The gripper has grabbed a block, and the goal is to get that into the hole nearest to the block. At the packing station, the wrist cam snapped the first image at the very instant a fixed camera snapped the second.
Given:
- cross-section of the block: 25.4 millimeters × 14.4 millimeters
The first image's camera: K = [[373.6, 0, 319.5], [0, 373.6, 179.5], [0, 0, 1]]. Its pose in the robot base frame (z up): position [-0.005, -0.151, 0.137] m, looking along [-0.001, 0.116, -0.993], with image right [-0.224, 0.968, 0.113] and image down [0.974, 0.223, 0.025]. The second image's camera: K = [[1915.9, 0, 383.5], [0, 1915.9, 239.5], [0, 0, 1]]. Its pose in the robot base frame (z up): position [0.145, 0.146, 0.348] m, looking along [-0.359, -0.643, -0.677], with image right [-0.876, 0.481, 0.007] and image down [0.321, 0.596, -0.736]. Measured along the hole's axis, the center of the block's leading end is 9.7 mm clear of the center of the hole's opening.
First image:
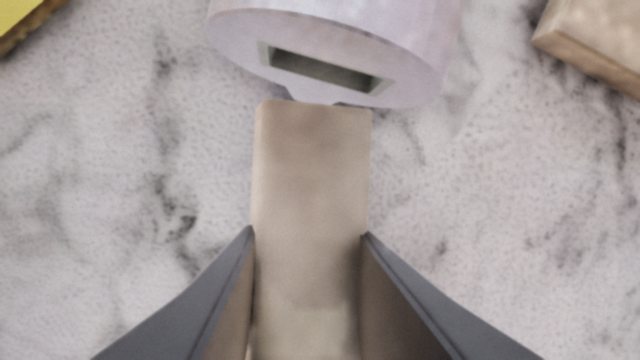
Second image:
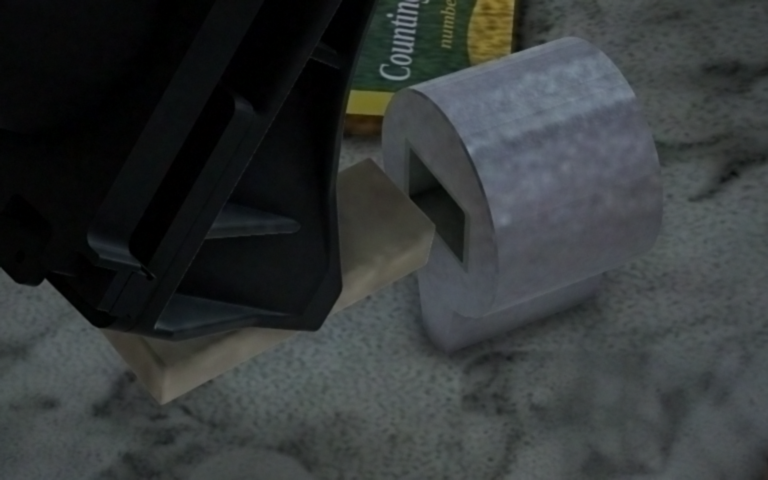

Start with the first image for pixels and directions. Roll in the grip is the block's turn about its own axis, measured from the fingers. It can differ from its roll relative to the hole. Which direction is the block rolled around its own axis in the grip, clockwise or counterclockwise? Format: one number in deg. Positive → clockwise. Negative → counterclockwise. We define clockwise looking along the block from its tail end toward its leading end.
+12

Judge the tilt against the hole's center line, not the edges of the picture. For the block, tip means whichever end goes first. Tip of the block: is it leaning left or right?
Left.

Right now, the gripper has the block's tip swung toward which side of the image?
Left

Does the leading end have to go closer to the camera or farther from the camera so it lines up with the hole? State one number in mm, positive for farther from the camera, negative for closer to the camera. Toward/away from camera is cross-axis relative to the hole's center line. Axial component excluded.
+2

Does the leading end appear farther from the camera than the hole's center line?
no

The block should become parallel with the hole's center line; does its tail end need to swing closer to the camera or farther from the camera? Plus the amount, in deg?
1° farther

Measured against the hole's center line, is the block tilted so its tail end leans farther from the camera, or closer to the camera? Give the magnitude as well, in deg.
1° closer

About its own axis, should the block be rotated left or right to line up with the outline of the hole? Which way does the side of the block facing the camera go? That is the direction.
left

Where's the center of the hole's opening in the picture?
[323, 72]

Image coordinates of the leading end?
[312, 108]

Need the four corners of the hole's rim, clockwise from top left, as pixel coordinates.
[267, 45], [385, 79], [368, 93], [269, 65]

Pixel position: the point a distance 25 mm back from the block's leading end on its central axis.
[307, 213]

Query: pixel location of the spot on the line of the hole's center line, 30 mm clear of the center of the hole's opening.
[292, 191]

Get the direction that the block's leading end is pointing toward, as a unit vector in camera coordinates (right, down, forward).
[0.05, -1.00, 0.01]

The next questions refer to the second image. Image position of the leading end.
[399, 209]

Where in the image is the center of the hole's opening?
[436, 205]

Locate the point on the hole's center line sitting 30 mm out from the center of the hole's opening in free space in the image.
[322, 244]

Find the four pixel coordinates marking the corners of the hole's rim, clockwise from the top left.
[409, 146], [465, 213], [462, 264], [408, 197]

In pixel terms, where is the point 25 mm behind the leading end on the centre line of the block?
[314, 253]

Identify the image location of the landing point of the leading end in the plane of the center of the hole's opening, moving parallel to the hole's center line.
[435, 197]

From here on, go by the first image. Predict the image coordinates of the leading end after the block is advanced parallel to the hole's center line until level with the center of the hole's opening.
[322, 69]
